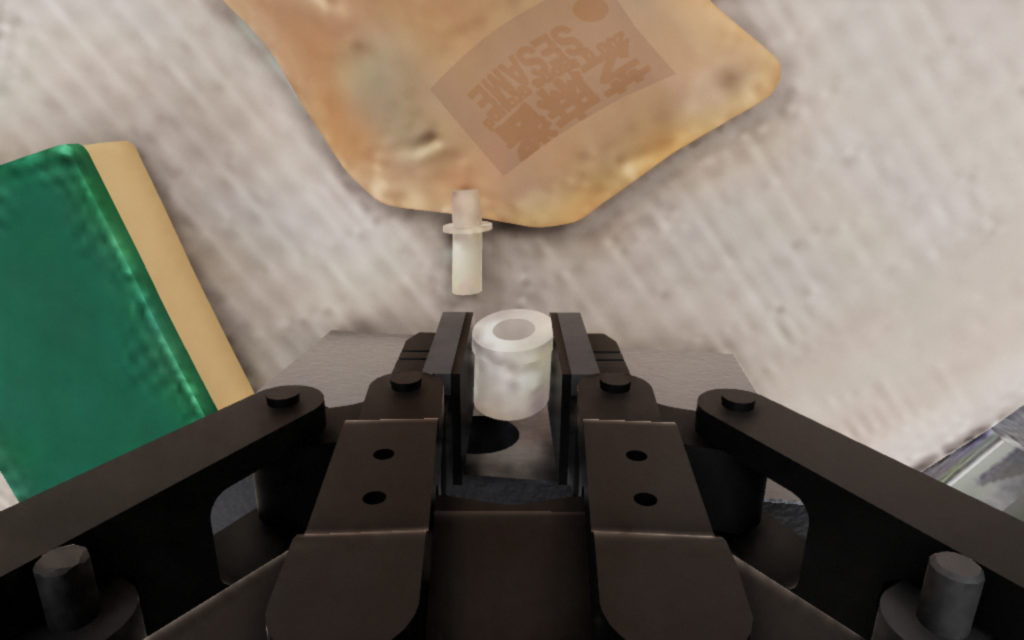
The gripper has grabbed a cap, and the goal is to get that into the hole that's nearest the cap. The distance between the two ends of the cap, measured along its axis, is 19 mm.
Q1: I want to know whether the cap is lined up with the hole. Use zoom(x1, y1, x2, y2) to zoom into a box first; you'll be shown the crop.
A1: zoom(350, 260, 620, 530)
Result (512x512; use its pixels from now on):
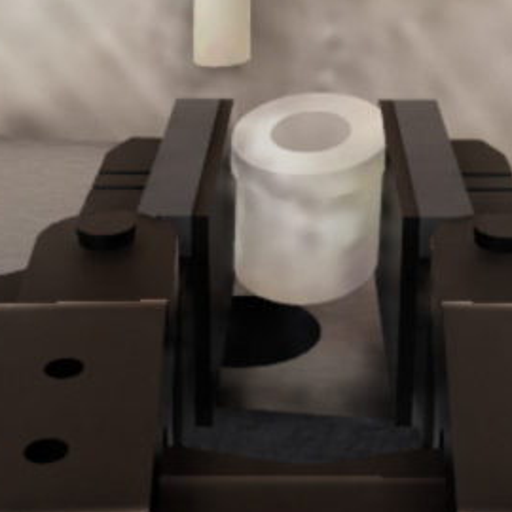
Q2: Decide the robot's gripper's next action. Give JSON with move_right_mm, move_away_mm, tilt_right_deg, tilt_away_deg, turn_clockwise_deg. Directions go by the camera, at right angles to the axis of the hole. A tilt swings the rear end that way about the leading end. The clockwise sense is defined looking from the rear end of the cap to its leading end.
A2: {"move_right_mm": -7.0, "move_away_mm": -2.9, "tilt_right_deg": -1, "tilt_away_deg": 11, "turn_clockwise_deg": 0}
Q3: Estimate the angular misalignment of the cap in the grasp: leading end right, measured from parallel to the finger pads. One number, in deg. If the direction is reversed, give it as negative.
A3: -2
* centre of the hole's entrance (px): (240, 329)
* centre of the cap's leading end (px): (302, 270)
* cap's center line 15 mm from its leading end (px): (308, 157)
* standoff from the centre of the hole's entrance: 6 mm
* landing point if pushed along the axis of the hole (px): (301, 319)
